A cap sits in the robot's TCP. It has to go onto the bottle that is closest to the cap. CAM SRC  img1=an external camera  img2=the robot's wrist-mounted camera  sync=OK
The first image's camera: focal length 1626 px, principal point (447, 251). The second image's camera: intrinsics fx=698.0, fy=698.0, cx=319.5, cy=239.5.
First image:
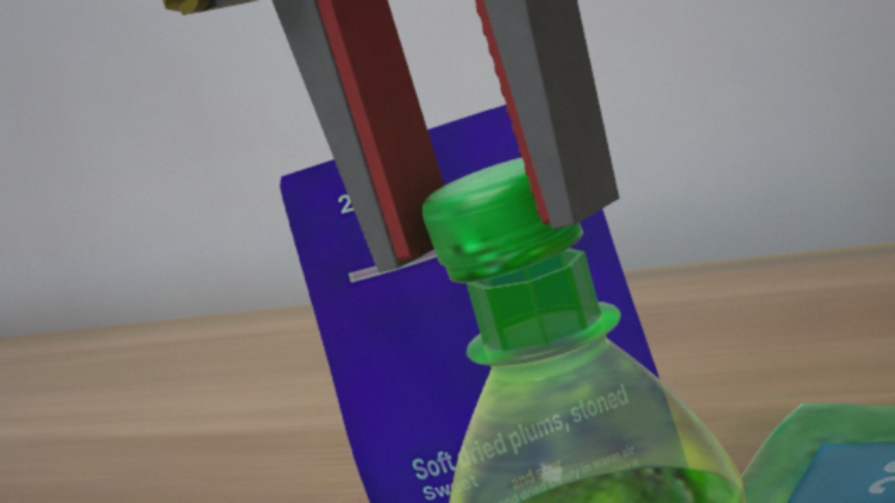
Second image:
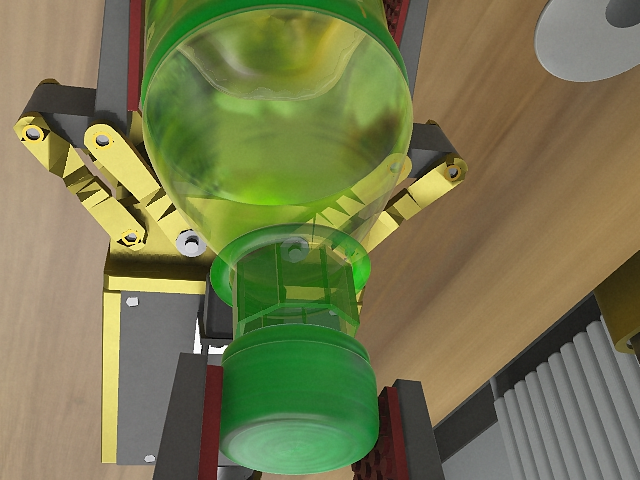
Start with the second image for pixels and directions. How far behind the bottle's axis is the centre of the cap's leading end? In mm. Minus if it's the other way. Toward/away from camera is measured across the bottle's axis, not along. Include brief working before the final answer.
The second image: leading end at (295, 361), bottle at (296, 336)
The first image: leading end at (516, 256), bottle at (525, 267)
Let g be the gap along the axis, d the offset away from the second image's camera, and s the offset to the right in the second image
s ≈ -0.4 mm
In the second image it looks 4.8 mm out along the axis: 0.87 g + 0.5 d = 4.8
In the first image it looks 2.6 mm out along the axis: 0.97 g - 0.24 d - 0.05 s = 2.6
Solving: g = 3.5 mm, d = 3.5 mm
Answer: 3.5
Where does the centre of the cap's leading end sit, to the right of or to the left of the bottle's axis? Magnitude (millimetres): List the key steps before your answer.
Leading end at (295, 361), bottle at (296, 336)
Gap along the axis ≈ 3.5 mm
Pushed straight on, it lands at (294, 345)
Its miss has a component of 2.1 px to the left
Scale that way ≈ 5.25 px/mm
Offset = 2.1 / 5.25 = 0.4 mm
Answer: 0.4 mm left
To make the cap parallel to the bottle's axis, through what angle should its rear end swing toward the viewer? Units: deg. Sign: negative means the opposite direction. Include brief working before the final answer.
Leading end at (295, 361)
10 mm back along its center line: (295, 411)
If it were straight, that would be at (299, 411)
The difference has a component of 0.5 px toward the viewer
At about 2.31 px/mm, that's 0.5 / 2.31 = 0.2 mm
Its rear end leans asin(0.2 / 10) = 1° that way, so its leading end points away from the viewer
Answer: -1
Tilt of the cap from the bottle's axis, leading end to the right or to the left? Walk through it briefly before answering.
Leading end at (295, 361)
10 mm back along its center line: (295, 411)
If it were straight, that would be at (299, 411)
The difference has a component of 4.2 px to the left
At about 5.53 px/mm, that's 4.2 / 5.53 = 0.8 mm
Its rear end leans asin(0.8 / 10) = 5° that way, so its leading end points to the right
Answer: Right
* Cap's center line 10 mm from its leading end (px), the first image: (500, 209)
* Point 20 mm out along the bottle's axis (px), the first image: (499, 173)
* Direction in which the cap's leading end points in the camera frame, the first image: [0.33, 0.92, 0.18]
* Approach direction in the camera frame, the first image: [0.27, 0.94, 0.22]
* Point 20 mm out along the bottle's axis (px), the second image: (304, 437)
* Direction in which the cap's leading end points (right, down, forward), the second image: [-0.01, -0.78, 0.63]
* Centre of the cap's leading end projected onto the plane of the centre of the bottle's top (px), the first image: (521, 273)
